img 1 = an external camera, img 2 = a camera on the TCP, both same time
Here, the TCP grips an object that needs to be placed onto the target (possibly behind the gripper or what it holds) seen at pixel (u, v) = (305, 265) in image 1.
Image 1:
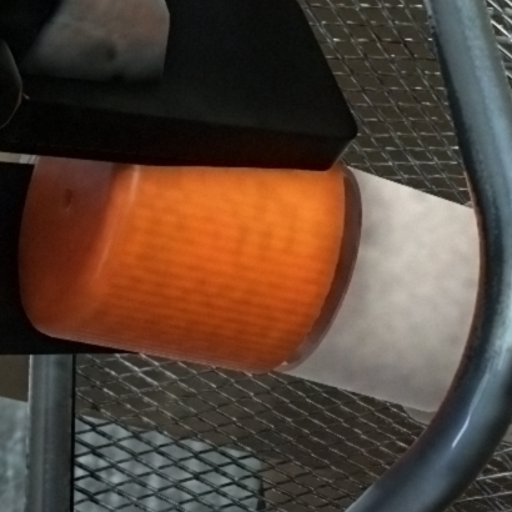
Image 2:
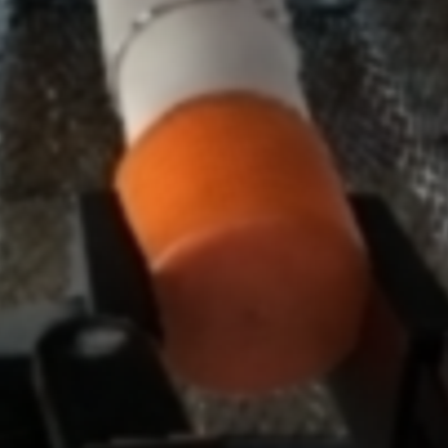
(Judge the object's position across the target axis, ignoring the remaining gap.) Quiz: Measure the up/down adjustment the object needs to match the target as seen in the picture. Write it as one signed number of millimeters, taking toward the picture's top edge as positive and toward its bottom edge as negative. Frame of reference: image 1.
-1.1 mm
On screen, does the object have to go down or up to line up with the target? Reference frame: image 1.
Down
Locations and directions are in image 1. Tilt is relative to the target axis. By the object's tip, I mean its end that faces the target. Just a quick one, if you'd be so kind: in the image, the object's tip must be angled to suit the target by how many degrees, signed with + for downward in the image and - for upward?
+3°
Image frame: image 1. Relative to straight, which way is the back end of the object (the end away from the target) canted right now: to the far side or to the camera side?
Camera side
